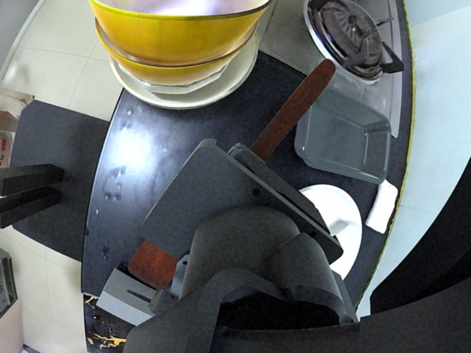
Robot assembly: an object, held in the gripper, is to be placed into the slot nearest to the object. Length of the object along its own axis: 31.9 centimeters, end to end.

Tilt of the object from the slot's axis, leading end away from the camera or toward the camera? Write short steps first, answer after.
Leading end at [150, 285]
50 mm back along its center line: [169, 261]
If it were straight, that would be at [168, 264]
The difference has a component of 2.8 px away from the camera
At about 0.61 px/mm, that's 2.8 / 0.61 = 4.6 mm
Its rear end leans asin(4.6 / 50) = 5° that way, so its leading end points toward the camera
Answer: Toward
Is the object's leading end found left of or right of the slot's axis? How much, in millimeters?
Left, 18.2 mm
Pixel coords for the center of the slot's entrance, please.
[154, 302]
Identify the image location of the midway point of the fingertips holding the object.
[243, 170]
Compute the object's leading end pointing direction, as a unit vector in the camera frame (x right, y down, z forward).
[-0.63, 0.77, 0.14]
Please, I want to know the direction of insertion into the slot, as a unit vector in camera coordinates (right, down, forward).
[-0.62, 0.75, 0.23]
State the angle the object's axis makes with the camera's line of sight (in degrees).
44°
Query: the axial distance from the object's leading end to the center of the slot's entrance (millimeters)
22.8 mm
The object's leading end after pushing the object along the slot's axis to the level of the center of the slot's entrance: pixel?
[143, 293]
